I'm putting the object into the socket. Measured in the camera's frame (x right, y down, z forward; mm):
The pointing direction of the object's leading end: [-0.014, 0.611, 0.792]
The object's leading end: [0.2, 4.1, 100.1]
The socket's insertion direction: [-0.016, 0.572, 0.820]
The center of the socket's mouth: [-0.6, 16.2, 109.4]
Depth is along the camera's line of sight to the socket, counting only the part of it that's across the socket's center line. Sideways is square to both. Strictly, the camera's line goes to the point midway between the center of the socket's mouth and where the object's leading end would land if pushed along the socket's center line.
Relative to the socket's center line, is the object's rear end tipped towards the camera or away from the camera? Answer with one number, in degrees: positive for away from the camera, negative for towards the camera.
+3

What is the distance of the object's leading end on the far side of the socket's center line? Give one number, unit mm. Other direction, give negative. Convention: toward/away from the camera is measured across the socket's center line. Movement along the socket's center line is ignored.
+5

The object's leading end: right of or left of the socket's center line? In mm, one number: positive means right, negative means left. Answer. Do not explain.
0

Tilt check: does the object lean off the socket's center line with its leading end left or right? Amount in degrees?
0°
